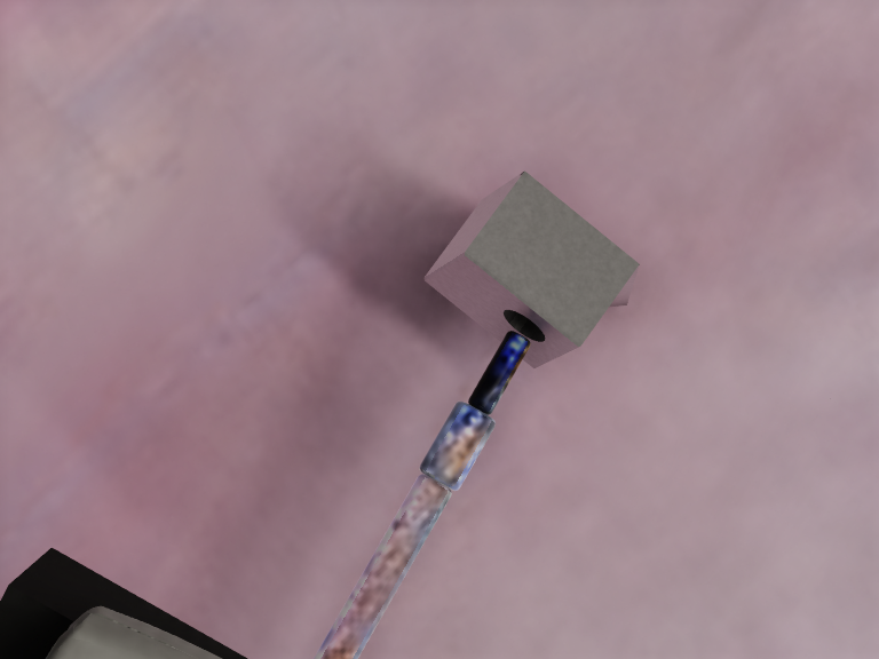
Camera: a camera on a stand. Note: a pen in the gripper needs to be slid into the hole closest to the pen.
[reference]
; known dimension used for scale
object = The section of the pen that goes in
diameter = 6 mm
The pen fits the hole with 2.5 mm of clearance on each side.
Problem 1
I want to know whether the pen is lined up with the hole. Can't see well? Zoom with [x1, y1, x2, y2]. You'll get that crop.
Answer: [410, 220, 610, 420]
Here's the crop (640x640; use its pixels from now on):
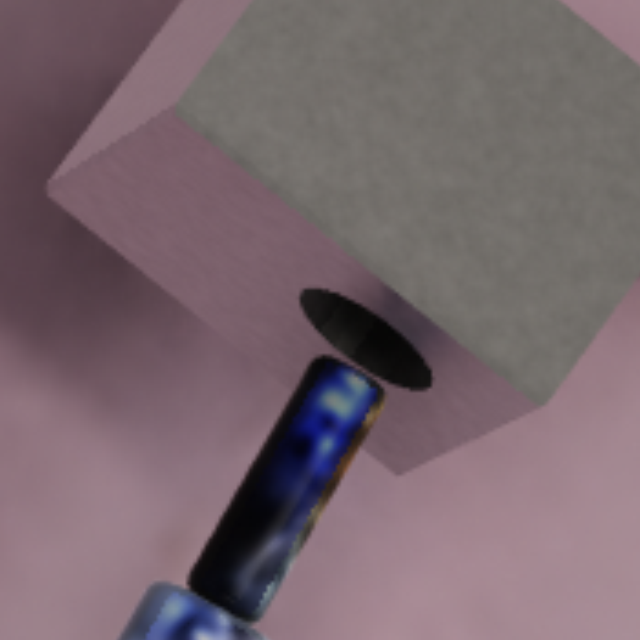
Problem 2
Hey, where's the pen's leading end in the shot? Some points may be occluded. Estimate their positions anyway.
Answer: (355, 370)
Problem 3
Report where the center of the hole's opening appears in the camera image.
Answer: (366, 339)
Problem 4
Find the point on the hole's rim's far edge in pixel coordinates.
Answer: (350, 360)
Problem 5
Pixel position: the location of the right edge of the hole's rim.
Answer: (431, 386)
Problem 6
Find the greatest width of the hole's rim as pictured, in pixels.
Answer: 161
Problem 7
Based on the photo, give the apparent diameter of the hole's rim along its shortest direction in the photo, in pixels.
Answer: 52
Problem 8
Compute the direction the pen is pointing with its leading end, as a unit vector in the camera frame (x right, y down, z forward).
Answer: [0.50, -0.86, 0.07]
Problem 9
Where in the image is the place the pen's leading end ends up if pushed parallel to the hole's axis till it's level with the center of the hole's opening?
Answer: (364, 357)
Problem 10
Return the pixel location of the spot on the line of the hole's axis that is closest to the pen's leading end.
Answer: (356, 352)
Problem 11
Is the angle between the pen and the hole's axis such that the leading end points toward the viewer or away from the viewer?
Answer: toward
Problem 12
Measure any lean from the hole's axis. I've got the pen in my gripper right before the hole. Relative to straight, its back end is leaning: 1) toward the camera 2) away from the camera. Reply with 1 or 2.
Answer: 2
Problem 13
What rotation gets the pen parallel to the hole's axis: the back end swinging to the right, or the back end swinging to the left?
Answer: left
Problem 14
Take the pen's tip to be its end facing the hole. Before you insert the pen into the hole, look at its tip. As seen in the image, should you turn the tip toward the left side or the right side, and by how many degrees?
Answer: The right side, 6 degrees
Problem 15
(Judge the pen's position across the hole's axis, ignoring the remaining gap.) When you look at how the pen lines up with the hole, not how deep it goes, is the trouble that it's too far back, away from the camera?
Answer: Yes
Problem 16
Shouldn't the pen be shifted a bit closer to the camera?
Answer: Yes
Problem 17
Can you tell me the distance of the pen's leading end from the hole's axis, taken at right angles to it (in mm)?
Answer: 3.4
